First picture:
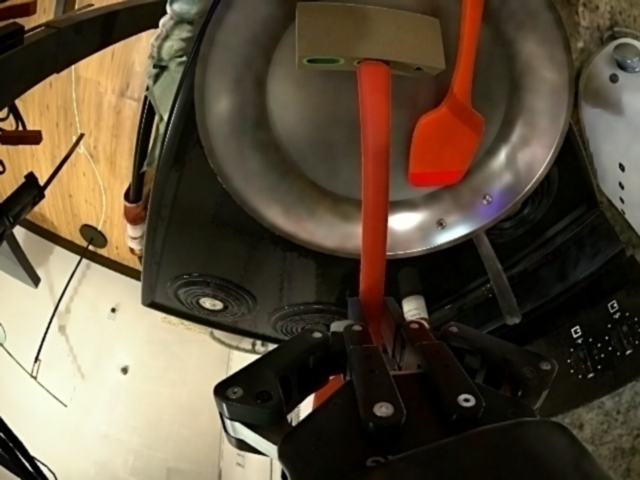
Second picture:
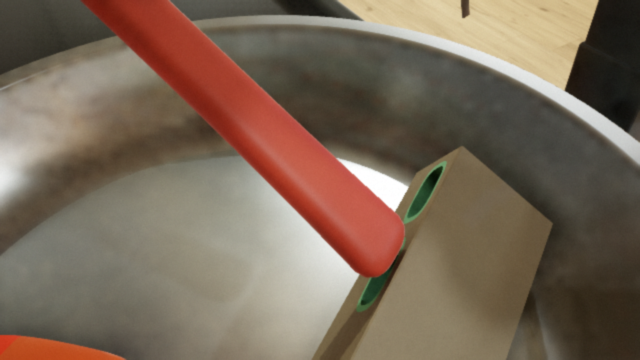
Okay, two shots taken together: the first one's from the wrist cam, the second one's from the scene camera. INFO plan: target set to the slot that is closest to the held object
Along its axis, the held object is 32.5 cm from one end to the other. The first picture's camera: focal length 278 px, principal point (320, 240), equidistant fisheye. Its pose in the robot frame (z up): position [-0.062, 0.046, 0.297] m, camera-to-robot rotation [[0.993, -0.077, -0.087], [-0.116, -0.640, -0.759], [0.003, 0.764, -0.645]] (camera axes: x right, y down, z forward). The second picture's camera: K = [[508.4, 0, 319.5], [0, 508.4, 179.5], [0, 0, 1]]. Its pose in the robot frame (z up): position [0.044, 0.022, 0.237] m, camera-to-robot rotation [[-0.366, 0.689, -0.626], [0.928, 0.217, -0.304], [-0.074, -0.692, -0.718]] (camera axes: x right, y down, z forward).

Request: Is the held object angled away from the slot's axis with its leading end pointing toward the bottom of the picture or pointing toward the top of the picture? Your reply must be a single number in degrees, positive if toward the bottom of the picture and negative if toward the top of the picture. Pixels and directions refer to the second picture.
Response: 5
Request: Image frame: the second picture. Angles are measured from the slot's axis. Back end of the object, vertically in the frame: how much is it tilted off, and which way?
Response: 5°, up
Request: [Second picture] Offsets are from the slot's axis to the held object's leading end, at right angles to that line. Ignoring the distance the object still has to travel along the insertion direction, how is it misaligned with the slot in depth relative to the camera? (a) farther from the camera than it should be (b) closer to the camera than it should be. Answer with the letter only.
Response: b
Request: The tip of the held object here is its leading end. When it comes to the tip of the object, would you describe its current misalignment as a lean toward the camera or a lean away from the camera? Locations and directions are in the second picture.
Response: Away
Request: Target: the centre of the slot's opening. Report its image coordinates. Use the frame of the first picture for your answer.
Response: (373, 63)
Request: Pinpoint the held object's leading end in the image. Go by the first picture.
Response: (373, 62)
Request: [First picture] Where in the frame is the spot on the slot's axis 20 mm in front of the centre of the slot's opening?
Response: (375, 92)
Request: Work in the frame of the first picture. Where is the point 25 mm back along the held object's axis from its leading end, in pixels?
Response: (374, 99)
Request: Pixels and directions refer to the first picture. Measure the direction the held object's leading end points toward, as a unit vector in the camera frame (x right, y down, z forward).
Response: [0.01, -0.99, -0.15]
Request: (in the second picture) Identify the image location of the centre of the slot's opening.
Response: (381, 273)
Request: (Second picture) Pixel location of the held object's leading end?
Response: (392, 257)
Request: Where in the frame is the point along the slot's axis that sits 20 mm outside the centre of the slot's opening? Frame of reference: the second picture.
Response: (325, 229)
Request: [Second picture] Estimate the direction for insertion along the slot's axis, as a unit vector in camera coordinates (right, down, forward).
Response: [0.77, 0.62, 0.13]
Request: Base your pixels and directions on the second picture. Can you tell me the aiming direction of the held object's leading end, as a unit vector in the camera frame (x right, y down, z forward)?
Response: [0.71, 0.68, 0.18]
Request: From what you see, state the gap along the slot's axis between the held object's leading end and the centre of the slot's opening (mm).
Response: 2.3
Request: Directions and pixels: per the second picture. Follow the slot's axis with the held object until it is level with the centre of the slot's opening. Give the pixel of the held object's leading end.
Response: (398, 262)
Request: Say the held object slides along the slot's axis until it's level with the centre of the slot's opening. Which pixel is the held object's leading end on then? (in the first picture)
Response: (373, 59)
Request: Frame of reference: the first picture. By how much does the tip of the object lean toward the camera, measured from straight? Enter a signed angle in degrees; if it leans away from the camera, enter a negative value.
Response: -6°
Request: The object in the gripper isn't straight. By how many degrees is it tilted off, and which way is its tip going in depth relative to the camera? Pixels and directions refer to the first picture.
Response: 6°, tip away from the camera
